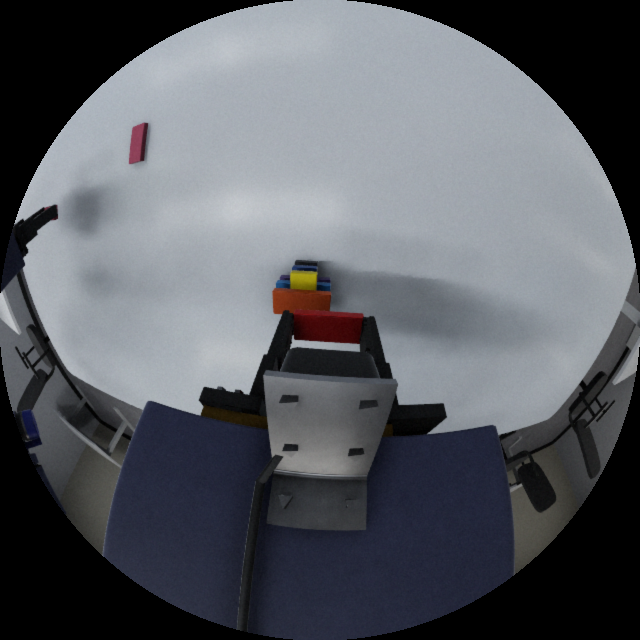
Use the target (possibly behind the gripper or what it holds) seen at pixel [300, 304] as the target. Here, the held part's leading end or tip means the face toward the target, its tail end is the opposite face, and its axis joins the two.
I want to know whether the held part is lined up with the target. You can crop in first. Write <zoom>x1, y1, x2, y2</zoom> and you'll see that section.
<zoom>260, 220, 440, 400</zoom>
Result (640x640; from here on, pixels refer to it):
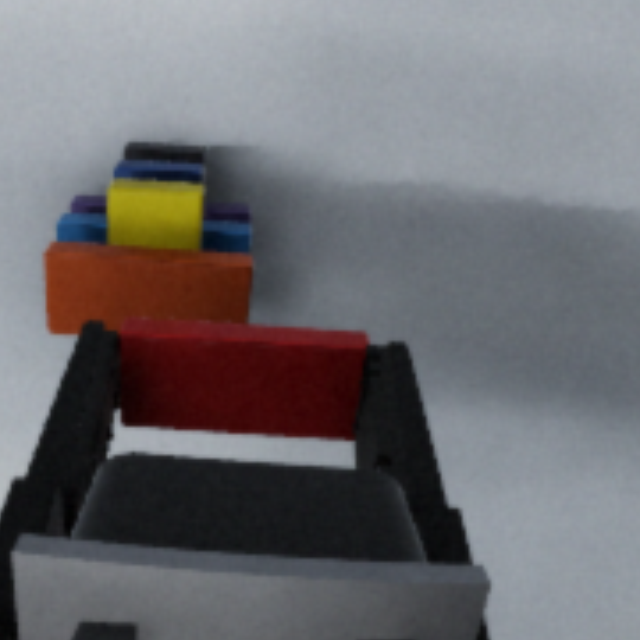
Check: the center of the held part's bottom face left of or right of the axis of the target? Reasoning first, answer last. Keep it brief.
Leading end at [243, 370], target at [145, 302]
Gap along the axis ≈ 23.8 mm
Pushed straight on, it lands at [245, 306]
Its miss has a component of 99.2 px right
Scale that way ≈ 4.85 px/mm
Offset = 99.2 / 4.85 = 20.5 mm
Answer: Right
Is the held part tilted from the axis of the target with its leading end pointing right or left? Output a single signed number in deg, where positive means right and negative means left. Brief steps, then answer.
Leading end at [243, 370]
10 mm back along its center line: [241, 401]
If it were straight, that would be at [241, 402]
The difference has a component of 0.5 px left
At about 5.89 px/mm, that's 0.5 / 5.89 = 0.1 mm
Its tail end leans asin(0.1 / 10) = 1° that way, so its leading end points right
Answer: 1
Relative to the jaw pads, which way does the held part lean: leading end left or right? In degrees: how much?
0 degrees
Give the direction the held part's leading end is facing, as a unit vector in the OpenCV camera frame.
[0.06, -0.51, 0.86]
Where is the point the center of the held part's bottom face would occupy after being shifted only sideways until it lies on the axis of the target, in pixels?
[129, 364]
